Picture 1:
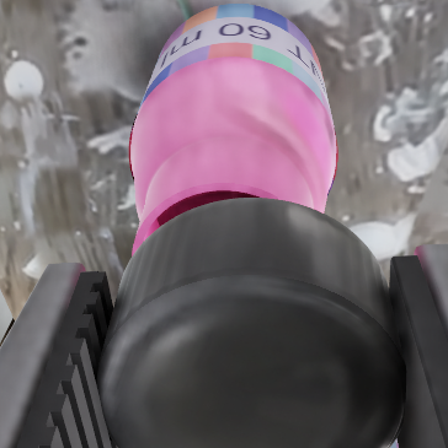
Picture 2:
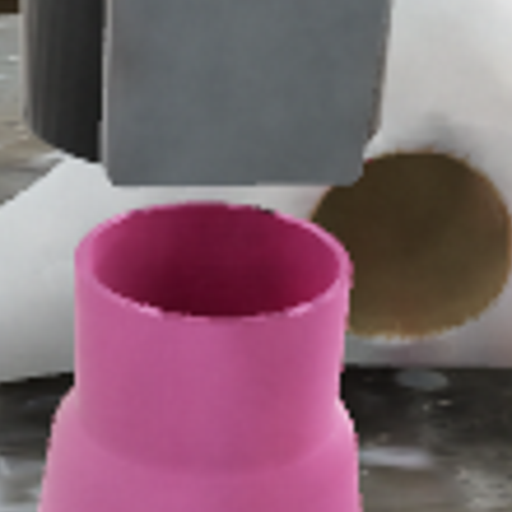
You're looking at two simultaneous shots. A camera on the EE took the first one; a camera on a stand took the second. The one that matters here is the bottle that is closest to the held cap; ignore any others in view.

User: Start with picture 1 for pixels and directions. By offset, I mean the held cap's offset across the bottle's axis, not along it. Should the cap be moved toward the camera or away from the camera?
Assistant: away from the camera

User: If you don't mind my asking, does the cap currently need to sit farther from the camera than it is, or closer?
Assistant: farther

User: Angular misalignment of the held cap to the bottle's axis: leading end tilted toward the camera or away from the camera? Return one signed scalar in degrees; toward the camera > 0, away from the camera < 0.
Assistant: -0.5

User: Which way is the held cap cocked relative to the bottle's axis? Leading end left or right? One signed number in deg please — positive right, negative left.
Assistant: 0.2

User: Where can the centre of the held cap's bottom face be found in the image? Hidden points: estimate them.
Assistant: (253, 316)

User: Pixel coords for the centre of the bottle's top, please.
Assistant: (225, 267)

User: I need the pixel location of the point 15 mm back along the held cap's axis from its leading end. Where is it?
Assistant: (251, 395)

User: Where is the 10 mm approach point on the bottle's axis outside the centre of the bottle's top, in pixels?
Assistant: (222, 306)

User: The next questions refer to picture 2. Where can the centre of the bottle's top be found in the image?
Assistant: (213, 257)

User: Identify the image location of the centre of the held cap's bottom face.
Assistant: (201, 109)

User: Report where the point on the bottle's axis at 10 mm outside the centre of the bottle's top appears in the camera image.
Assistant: (219, 166)

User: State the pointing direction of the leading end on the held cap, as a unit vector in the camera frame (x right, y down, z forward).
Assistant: [-0.10, 0.78, 0.62]

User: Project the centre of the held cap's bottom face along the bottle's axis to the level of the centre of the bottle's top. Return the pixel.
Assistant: (193, 239)

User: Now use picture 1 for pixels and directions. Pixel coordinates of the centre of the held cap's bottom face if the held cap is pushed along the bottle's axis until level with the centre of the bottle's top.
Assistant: (253, 258)
